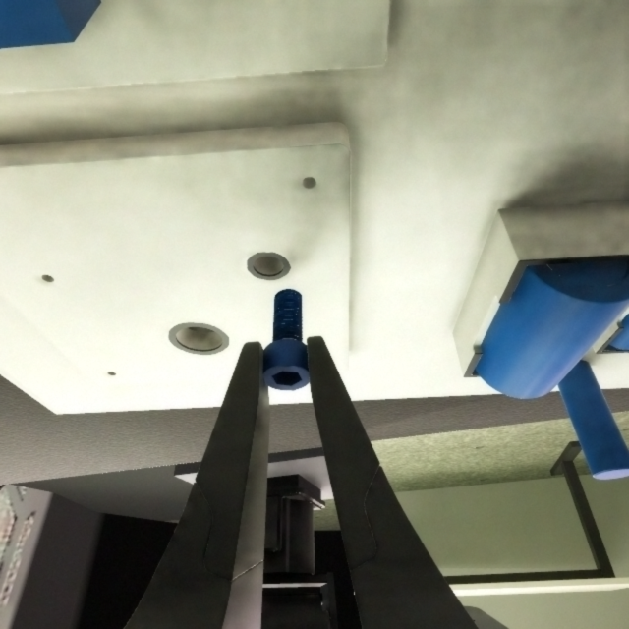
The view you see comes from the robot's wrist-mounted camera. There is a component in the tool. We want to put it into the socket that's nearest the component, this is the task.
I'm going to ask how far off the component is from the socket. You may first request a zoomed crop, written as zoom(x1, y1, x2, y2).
zoom(190, 190, 370, 370)
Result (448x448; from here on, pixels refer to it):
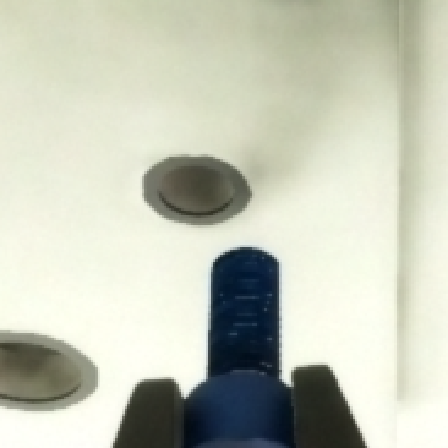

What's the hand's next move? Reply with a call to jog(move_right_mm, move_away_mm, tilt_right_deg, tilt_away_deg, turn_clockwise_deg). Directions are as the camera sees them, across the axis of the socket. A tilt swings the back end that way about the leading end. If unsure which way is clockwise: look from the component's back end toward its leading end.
jog(-6.2, -3.3, 0, 5, 0)

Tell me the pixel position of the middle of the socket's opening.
[196, 191]

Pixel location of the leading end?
[245, 267]

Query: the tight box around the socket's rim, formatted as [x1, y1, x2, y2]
[157, 165, 234, 216]

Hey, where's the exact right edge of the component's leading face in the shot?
[280, 269]

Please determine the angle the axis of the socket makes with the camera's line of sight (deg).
48

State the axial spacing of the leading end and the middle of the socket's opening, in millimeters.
8.7

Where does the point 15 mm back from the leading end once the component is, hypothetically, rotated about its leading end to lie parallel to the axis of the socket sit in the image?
[243, 374]
